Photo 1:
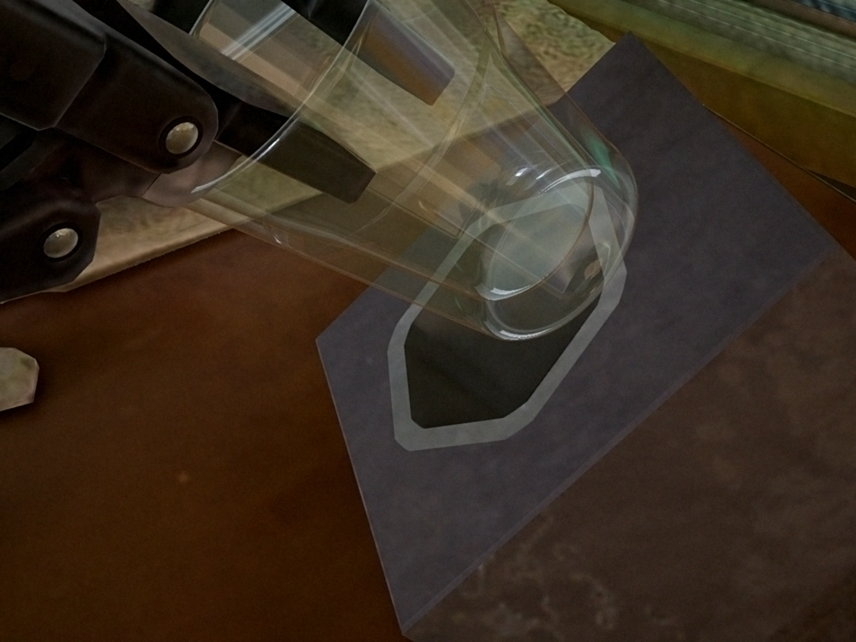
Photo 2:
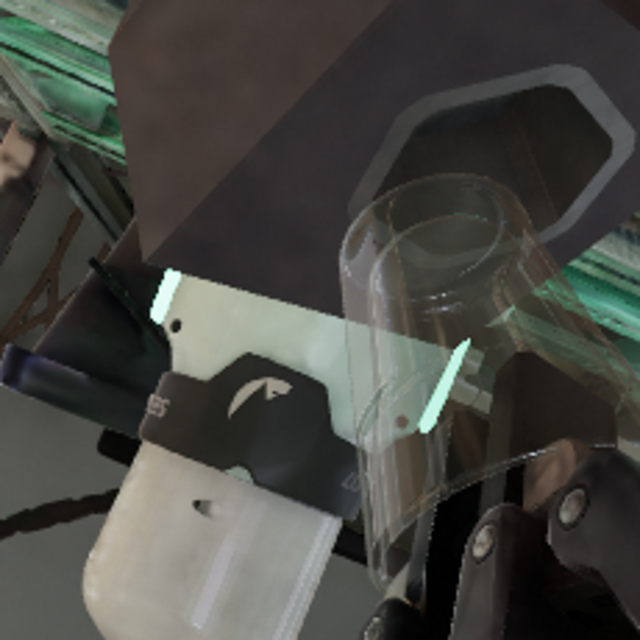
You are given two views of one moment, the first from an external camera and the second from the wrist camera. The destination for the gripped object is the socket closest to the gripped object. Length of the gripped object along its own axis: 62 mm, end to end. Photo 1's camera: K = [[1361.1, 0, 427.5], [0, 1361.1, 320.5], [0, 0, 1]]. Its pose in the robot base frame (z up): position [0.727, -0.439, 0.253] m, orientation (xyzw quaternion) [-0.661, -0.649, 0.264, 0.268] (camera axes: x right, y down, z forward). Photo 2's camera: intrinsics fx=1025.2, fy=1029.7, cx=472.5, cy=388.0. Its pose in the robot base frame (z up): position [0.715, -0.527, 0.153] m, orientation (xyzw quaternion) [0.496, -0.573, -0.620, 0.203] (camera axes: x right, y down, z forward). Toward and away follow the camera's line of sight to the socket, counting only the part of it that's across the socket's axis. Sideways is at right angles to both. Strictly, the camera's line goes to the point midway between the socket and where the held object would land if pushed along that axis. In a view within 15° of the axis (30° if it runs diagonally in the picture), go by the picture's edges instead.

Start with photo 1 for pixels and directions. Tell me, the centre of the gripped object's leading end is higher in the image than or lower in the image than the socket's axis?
Higher
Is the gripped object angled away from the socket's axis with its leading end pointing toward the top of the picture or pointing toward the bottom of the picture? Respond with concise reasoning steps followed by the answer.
Leading end at [556, 247]
50 mm back along its center line: [328, 79]
If it were straight, that would be at [338, 58]
The difference has a component of 22.9 px toward the bottom of the picture
At about 6.98 px/mm, that's 22.9 / 6.98 = 3.3 mm
Its tail end leans asin(3.3 / 50) = 4° that way, so its leading end points toward the top of the picture
=> Up
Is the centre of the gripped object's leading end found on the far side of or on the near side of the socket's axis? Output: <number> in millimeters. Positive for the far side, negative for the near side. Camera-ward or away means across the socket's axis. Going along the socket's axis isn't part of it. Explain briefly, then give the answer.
Photo 1: leading end at [556, 247], socket at [497, 314]
Photo 2: leading end at [430, 238], socket at [493, 178]
Let g be the gap along the axis, d the offset away from photo 1's camera, and s the offset downward in photo 1
s ≈ -14.9 mm
In photo 1 it looks -0.7 mm out along the axis: 0.83 g + 0.55 d + 0.02 s = -0.7
In photo 2 it looks -15.1 mm across the axis (right is positive): 0.66 d + 0.75 s = -15.1
Solving: g = 3.5 mm, d = -5.9 mm
=> -5.9
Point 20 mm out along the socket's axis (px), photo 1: [416, 250]
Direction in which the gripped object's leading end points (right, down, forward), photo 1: [0.71, 0.45, 0.55]
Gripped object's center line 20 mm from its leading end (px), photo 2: [460, 322]
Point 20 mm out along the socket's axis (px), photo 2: [526, 265]
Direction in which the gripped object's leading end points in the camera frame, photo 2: [-0.29, -0.82, 0.50]
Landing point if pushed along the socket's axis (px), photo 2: [425, 223]
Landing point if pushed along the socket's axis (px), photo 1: [570, 259]
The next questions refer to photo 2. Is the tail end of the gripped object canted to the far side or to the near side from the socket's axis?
Near side
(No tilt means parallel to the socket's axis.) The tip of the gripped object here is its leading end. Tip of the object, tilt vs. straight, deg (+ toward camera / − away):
-4°
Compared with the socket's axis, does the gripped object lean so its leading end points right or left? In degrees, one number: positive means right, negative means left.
-1
